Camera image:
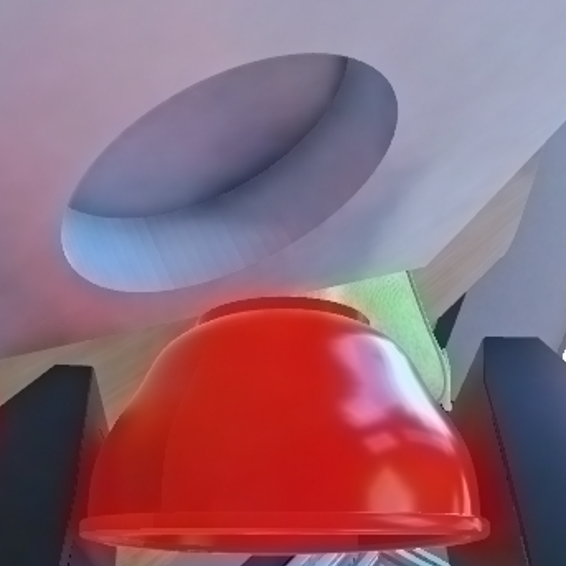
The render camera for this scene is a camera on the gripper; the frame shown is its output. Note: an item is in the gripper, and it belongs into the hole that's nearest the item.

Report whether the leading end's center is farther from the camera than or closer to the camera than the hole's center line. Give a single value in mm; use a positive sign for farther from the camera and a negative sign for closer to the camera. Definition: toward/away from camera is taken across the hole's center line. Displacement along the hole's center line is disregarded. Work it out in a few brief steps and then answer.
Leading end at [283, 329], hole at [238, 189]
Gap along the axis ≈ 9.7 mm
Pushed straight in, it lands at [250, 266]
Its miss has a component of 73.2 px farther from the camera
Scale that way ≈ 3.77 px/mm
Offset = 73.2 / 3.77 = 19.4 mm
=> +19.4
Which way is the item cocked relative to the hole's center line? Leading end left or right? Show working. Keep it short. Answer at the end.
Leading end at [283, 329]
20 mm back along its center line: [283, 489]
If it were straight, that would be at [356, 471]
The difference has a component of 72.2 px left
At about 8.47 px/mm, that's 72.2 / 8.47 = 8.5 mm
Its tail end leans asin(8.5 / 20) = 25° that way, so its leading end points right
=> right
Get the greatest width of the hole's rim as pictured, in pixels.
367 px
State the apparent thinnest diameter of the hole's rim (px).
187 px
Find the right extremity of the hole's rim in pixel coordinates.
[398, 109]
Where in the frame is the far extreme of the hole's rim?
[270, 255]
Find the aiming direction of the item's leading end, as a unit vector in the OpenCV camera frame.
[0.00, -0.92, 0.38]
